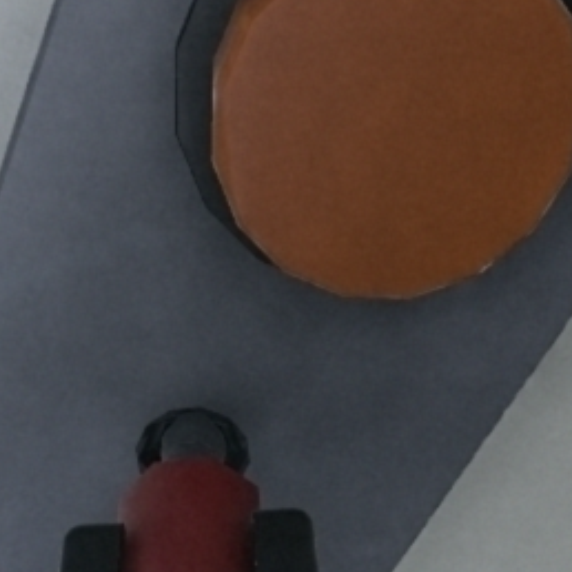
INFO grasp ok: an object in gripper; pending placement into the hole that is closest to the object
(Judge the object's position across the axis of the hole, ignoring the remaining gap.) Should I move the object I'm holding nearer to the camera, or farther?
I should move it farther.
